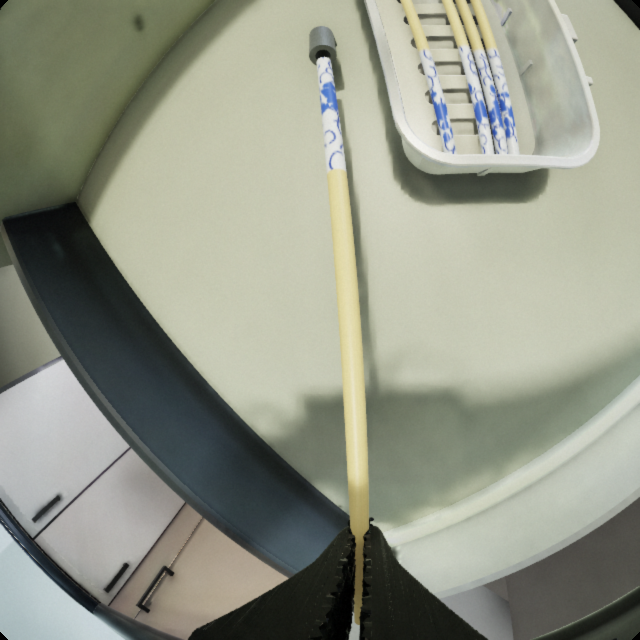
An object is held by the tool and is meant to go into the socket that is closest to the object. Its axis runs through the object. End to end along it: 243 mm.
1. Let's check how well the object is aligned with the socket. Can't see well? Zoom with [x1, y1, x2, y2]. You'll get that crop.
[280, 20, 380, 120]
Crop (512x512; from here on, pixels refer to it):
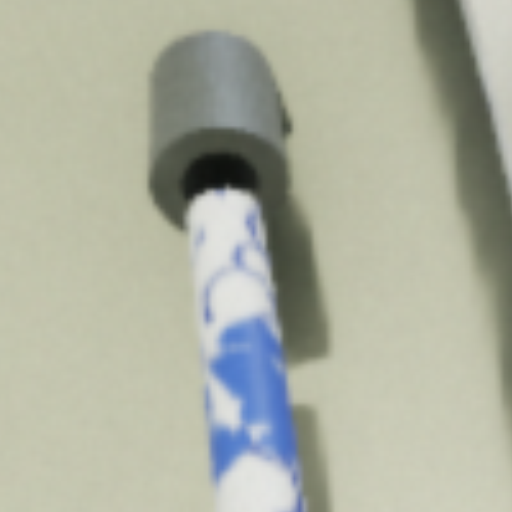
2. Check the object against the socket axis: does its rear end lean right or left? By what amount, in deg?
right, 1 degree
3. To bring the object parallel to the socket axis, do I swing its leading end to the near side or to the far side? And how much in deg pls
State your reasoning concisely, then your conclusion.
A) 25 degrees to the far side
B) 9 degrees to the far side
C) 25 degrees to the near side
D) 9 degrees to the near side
If it were straight, the object would be seen about 24° from end-on
It's seen about 33° from end-on
Its rear end leans 33 - 24 = 9° to the far side, so its leading end points to the near side
Answer: B
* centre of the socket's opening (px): (220, 184)
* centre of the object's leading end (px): (223, 212)
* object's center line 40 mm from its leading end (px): (254, 463)
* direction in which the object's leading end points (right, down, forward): [-0.06, -0.99, 0.15]
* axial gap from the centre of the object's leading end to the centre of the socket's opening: 8.6 mm
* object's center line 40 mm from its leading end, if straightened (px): (238, 407)
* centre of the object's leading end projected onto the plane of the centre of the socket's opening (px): (221, 181)
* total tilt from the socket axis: 9 degrees
